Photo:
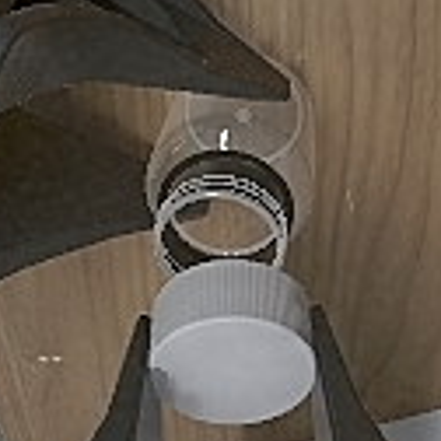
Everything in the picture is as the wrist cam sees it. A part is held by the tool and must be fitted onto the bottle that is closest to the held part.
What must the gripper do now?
Tilt the part's rear end 7 degrees to the left and 5 degrees toward the viewer, pivoting on its leading end. Move the part 5.1 mm to the left and 5.6 mm toward the viewer. Then slide it straight on.
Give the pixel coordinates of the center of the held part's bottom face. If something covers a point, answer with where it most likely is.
(228, 314)
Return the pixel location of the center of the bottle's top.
(218, 248)
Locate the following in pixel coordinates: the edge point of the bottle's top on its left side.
(151, 237)
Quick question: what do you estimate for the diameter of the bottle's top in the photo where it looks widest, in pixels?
133 px
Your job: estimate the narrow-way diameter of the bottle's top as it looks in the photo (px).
107 px
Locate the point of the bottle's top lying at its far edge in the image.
(209, 299)
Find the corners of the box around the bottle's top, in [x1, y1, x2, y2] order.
[151, 191, 285, 300]
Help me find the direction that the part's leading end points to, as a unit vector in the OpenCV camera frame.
[-0.01, -0.68, 0.74]
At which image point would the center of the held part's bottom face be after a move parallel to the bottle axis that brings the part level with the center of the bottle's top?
(235, 270)
